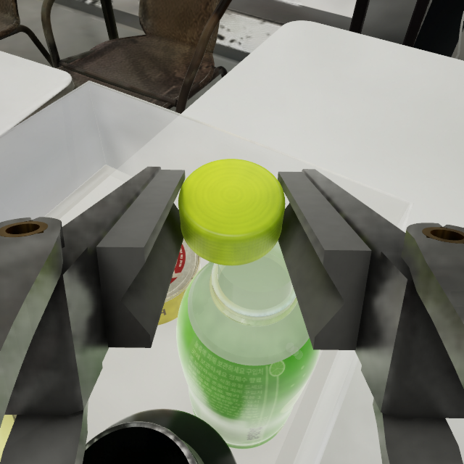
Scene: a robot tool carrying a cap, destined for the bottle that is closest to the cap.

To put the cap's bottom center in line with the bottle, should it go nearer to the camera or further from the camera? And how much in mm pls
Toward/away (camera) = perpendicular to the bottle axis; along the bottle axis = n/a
nearer, 4.4 mm
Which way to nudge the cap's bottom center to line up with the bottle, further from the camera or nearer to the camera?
nearer
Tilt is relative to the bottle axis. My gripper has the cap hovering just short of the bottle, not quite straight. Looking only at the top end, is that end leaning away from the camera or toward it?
Toward the camera.
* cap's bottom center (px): (231, 222)
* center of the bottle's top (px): (258, 256)
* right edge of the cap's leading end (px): (281, 225)
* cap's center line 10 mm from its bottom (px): (231, 201)
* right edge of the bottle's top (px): (298, 259)
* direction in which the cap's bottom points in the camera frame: [-0.01, 0.57, 0.82]
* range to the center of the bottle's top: 12.1 cm
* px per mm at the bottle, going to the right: 3.2
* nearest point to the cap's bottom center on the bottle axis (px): (260, 235)
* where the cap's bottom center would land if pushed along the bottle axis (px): (230, 243)
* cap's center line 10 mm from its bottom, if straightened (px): (231, 199)
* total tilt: 3 deg
